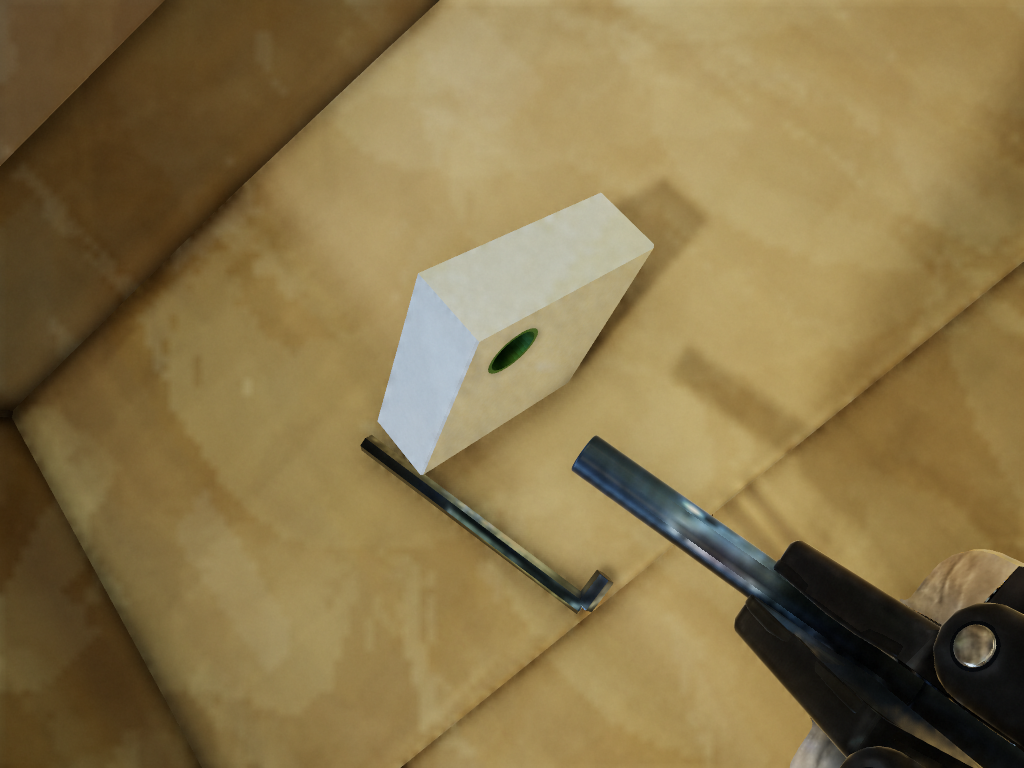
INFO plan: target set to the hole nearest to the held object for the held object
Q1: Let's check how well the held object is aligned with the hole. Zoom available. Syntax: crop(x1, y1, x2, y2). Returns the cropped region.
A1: crop(350, 290, 750, 690)
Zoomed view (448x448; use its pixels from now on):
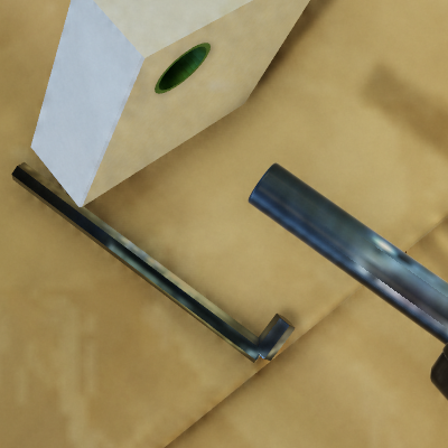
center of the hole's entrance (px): (182, 68)
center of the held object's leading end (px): (261, 181)
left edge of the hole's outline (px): (159, 89)
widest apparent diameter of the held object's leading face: 49 px
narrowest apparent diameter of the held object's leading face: 5 px
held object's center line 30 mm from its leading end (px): (412, 289)
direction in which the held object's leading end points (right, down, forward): [-0.80, -0.56, 0.22]
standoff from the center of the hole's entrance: 24.5 mm
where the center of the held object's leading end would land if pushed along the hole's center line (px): (169, 78)

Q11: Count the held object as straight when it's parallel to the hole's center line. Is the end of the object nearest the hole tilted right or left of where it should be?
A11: left

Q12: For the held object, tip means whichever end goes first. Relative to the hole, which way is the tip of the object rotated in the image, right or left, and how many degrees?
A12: Left, 13 degrees

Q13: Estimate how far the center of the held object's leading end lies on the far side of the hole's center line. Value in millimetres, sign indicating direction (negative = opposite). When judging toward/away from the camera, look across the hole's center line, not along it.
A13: -0.8
